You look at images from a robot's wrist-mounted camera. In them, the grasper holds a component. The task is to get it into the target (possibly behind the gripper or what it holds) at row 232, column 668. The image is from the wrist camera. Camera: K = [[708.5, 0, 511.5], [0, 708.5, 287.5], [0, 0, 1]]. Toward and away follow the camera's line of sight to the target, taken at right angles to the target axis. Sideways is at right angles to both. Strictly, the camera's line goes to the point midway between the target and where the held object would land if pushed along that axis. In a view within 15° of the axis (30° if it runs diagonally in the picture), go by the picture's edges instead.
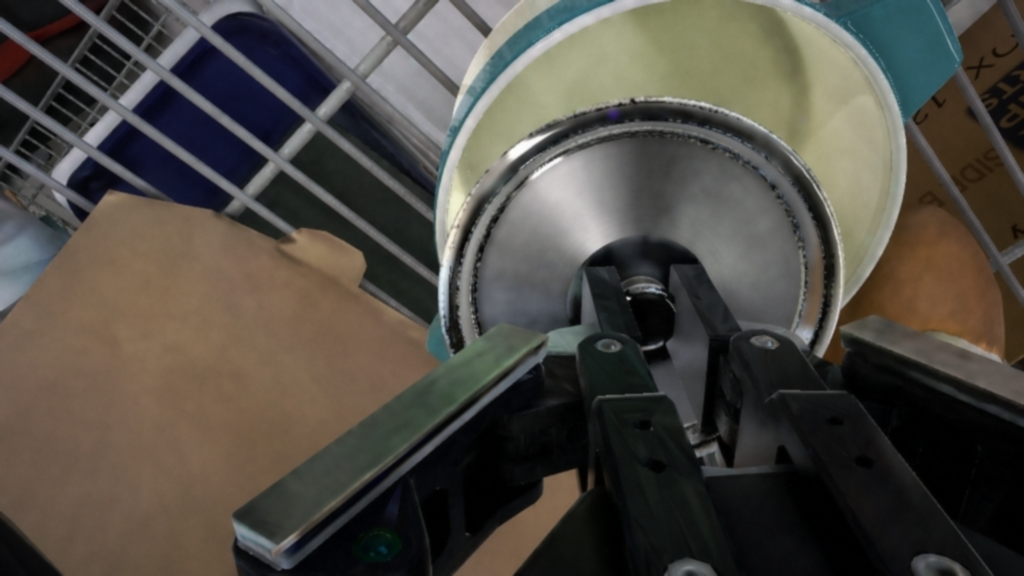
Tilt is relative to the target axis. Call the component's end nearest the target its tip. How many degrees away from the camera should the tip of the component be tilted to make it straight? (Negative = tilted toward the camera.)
-14°
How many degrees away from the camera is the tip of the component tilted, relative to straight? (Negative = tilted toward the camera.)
14°
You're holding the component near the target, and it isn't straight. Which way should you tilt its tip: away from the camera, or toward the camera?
toward
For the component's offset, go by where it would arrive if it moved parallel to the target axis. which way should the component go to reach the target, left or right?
right
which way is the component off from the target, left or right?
left
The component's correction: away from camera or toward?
Toward the camera.
